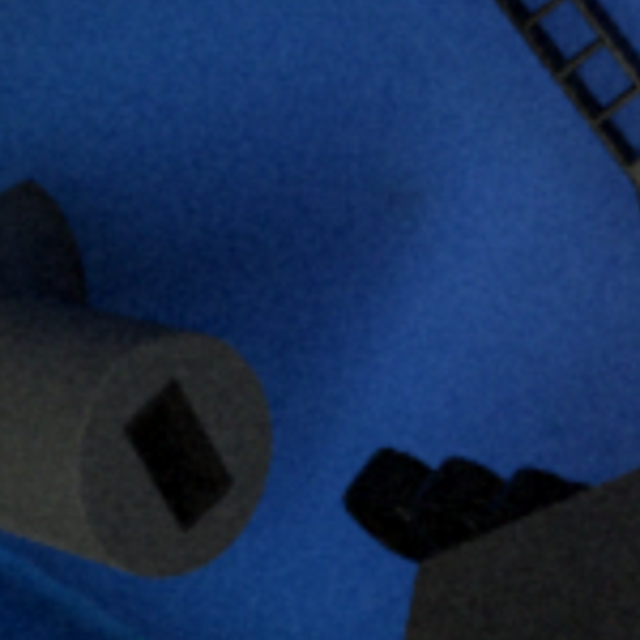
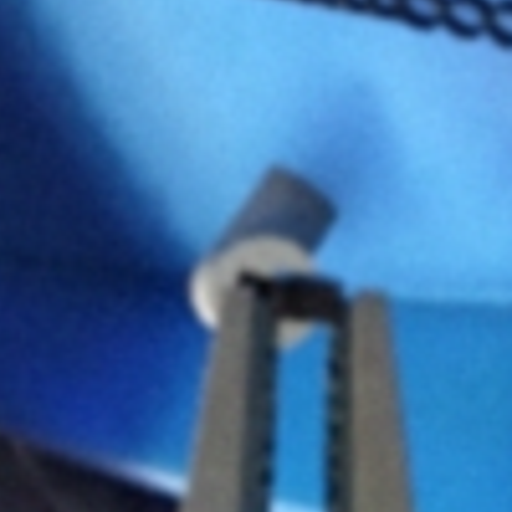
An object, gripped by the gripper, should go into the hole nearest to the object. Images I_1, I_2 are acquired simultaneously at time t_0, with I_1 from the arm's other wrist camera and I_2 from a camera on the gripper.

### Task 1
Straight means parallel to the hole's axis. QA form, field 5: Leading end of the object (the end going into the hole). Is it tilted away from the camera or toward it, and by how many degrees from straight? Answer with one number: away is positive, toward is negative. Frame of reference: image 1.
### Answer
9°

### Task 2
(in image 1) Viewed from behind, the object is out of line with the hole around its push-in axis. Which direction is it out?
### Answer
Counterclockwise

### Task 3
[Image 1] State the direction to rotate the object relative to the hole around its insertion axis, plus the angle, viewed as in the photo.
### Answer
clockwise, 9°

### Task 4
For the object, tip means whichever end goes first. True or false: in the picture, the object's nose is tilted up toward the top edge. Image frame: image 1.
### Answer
False

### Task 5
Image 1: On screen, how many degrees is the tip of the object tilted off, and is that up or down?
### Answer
4°, down

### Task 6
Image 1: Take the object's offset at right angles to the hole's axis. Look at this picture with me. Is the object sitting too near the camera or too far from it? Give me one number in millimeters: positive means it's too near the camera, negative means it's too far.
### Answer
-4.4 mm

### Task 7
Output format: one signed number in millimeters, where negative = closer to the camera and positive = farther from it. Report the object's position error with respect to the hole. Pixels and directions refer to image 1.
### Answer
4.4

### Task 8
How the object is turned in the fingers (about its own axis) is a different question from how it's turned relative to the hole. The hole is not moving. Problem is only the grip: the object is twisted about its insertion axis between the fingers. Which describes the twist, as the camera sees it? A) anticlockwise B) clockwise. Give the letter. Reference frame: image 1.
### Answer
B

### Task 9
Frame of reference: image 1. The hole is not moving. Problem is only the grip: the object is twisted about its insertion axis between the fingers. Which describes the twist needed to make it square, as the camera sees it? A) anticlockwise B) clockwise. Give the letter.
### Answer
A
